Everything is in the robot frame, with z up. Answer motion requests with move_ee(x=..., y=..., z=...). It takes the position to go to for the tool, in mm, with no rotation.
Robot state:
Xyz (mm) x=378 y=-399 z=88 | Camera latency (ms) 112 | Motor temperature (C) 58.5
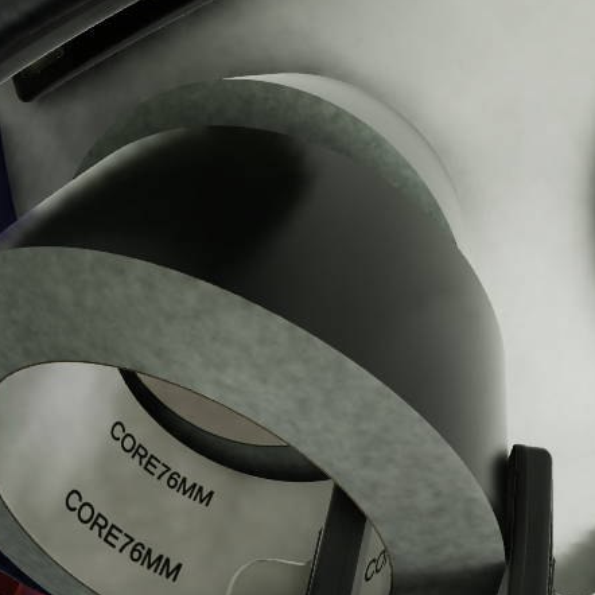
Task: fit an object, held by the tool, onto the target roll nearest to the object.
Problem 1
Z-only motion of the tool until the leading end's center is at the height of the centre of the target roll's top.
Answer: move_ee(x=378, y=-399, z=77)
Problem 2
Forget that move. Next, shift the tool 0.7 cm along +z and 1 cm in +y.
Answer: move_ee(x=378, y=-389, z=95)
